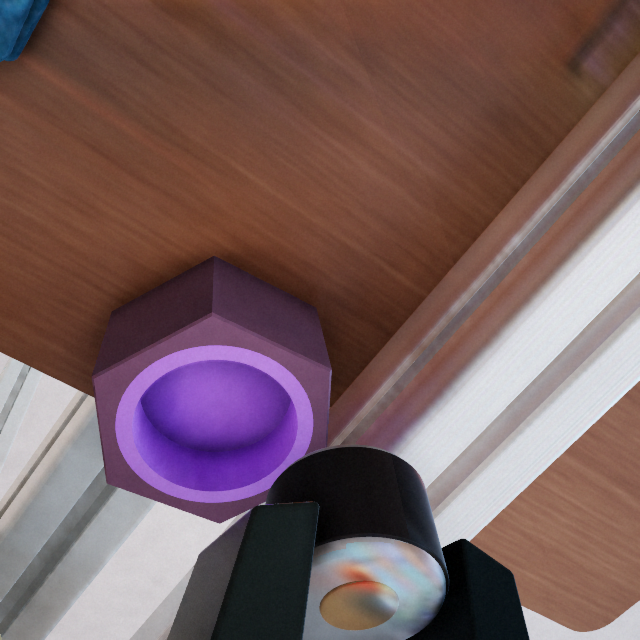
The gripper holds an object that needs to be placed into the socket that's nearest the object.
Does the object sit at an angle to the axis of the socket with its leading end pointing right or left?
Right
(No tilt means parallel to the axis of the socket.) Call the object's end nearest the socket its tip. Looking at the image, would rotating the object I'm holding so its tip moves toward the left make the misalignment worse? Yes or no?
No
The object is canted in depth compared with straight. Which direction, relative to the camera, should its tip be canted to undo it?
Away from the camera
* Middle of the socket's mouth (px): (216, 429)
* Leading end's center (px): (345, 496)
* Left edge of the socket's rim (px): (133, 438)
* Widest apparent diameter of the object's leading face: 152 px
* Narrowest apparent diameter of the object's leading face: 105 px
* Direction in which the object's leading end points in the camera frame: [-0.07, -0.55, 0.83]
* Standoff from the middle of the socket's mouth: 26 mm
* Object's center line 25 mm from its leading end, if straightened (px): (367, 599)
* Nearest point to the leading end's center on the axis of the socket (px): (214, 511)
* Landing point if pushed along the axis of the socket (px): (328, 417)
